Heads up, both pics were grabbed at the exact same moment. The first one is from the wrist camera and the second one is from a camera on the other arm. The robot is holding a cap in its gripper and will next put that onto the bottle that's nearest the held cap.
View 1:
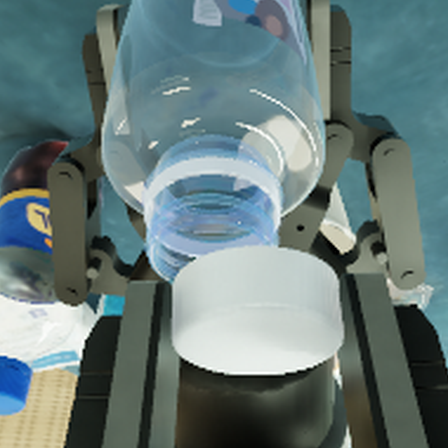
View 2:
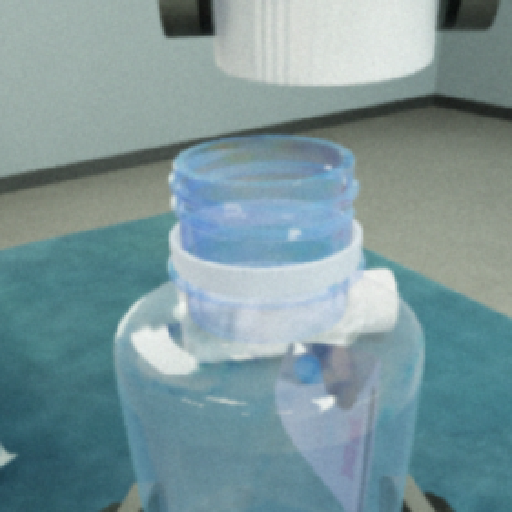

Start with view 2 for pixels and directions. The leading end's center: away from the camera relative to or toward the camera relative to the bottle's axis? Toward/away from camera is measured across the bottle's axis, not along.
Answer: Away
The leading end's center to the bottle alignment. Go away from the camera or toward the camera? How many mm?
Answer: Toward, 6.6 mm
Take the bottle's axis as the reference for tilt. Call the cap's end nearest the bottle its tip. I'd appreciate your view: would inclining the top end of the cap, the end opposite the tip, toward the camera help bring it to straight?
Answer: No
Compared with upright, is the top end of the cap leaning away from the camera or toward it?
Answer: toward
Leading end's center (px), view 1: [254, 288]
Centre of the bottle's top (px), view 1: [211, 259]
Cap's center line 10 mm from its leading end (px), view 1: [256, 337]
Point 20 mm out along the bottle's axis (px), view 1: [210, 343]
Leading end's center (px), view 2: [322, 57]
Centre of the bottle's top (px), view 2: [263, 157]
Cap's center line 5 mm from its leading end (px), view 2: [324, 16]
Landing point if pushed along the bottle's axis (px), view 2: [320, 144]
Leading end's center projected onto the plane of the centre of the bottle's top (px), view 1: [252, 239]
